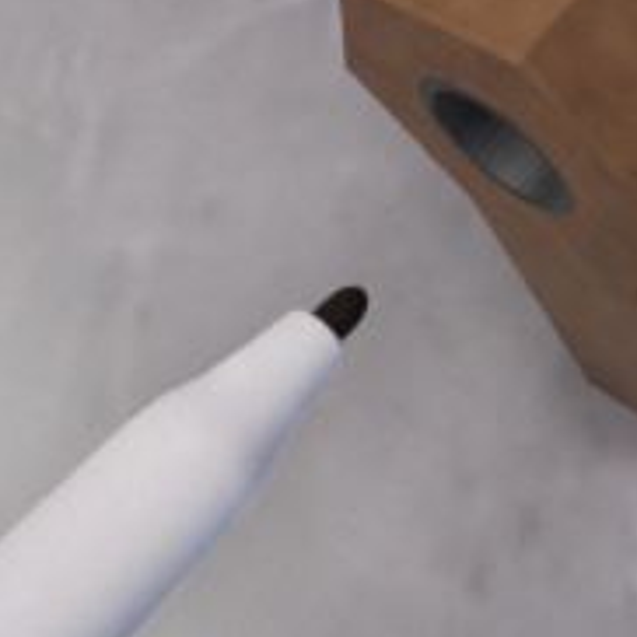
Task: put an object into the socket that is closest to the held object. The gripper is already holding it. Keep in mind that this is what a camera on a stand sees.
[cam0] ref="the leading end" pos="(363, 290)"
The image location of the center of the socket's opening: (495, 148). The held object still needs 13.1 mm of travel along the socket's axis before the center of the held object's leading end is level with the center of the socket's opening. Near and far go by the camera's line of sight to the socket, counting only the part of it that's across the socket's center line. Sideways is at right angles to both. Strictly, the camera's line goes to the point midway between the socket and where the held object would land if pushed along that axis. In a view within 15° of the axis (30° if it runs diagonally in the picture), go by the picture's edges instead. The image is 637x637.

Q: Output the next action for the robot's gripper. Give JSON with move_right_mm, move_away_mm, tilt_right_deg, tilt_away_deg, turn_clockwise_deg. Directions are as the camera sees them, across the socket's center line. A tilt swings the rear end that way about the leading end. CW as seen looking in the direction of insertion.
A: {"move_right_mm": 0.4, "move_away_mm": 2.8, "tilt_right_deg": 3, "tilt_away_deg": 12, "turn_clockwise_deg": 0}
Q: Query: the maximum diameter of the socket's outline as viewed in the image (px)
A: 167
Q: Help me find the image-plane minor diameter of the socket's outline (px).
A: 47
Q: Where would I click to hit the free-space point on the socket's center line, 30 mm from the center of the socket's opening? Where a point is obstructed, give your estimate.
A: (169, 521)
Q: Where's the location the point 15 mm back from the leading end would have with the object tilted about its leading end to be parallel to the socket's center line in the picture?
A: (186, 492)
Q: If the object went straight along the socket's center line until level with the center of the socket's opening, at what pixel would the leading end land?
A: (499, 135)
